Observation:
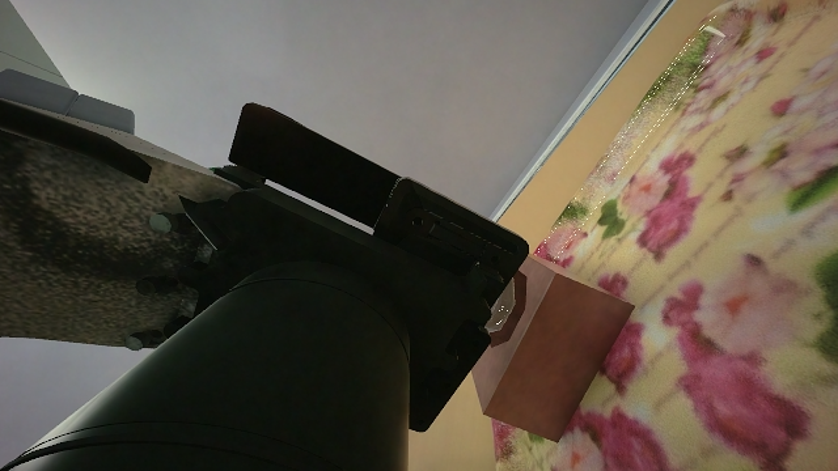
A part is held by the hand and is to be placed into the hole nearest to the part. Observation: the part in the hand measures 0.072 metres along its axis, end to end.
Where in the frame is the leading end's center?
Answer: (491, 300)

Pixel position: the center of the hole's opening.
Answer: (503, 306)

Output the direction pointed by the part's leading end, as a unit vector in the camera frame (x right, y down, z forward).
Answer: [0.87, 0.38, 0.33]

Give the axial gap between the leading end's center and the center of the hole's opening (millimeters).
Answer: 6.4 mm

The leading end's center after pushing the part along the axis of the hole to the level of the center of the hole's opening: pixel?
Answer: (499, 303)

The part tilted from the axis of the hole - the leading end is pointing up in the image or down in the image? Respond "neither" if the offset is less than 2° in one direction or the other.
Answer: neither

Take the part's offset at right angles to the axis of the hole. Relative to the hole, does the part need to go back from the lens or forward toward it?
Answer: Forward toward the lens, 8.0 mm.

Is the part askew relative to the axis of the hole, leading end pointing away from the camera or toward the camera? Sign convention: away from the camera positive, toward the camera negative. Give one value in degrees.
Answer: 16

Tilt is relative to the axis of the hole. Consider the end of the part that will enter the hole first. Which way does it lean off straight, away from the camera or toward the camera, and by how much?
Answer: Away from the camera, 16°
